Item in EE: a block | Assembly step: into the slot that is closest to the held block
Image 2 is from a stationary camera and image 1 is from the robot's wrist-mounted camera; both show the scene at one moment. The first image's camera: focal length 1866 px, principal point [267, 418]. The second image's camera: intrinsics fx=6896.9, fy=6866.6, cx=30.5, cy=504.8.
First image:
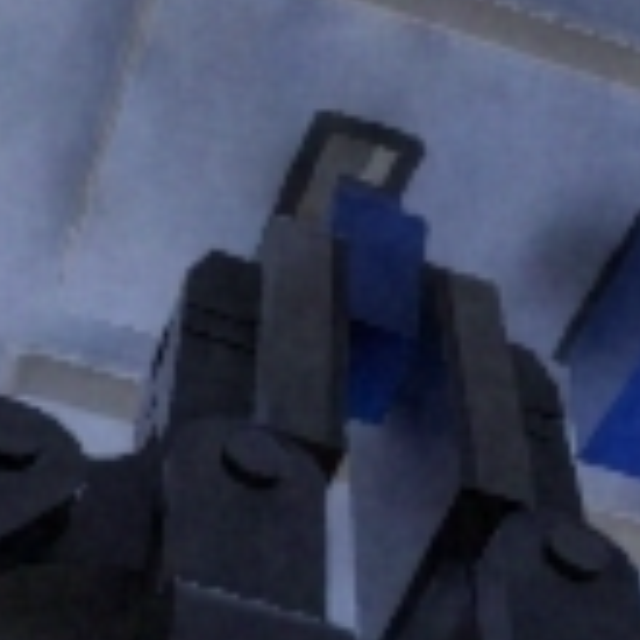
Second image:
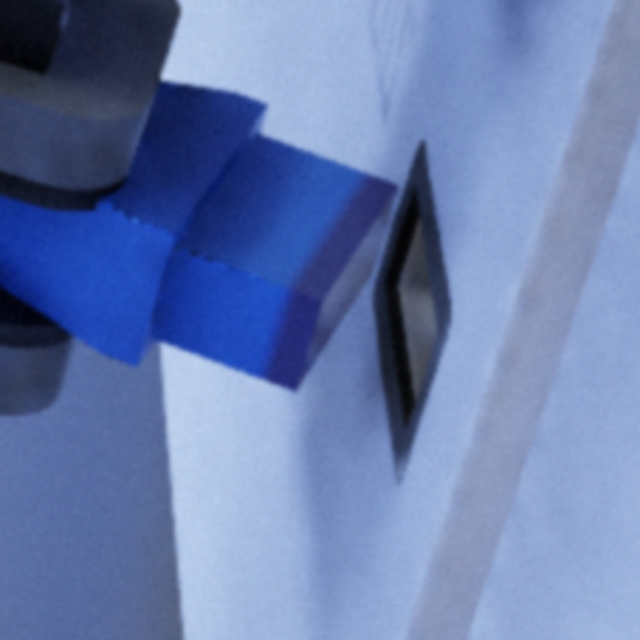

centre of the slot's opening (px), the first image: [334, 210]
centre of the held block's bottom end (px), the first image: [339, 260]
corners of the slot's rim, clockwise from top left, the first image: [331, 130], [400, 152], [337, 284], [272, 265]
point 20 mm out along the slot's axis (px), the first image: [323, 341]
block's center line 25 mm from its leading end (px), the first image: [353, 364]
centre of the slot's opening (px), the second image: [410, 306]
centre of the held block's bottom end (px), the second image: [348, 287]
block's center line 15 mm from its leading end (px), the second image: [123, 204]
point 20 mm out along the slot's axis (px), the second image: [99, 242]
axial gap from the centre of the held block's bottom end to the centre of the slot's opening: 4.6 mm
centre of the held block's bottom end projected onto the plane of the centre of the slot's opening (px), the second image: [420, 302]
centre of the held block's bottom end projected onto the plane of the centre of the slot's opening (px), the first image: [342, 232]
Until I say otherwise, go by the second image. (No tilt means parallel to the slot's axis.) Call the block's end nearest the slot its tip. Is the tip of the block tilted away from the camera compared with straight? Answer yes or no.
no
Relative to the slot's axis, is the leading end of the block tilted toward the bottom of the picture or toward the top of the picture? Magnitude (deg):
down, 8 degrees
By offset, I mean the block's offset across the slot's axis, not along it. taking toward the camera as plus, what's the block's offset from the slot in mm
+3.0 mm
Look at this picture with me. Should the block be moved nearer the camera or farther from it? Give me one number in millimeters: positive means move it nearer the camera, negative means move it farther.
-3.0 mm
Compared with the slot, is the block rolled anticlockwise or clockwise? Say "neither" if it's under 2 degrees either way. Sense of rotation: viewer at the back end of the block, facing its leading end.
neither
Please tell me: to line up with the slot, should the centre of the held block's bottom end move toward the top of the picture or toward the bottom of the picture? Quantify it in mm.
down, 0.4 mm
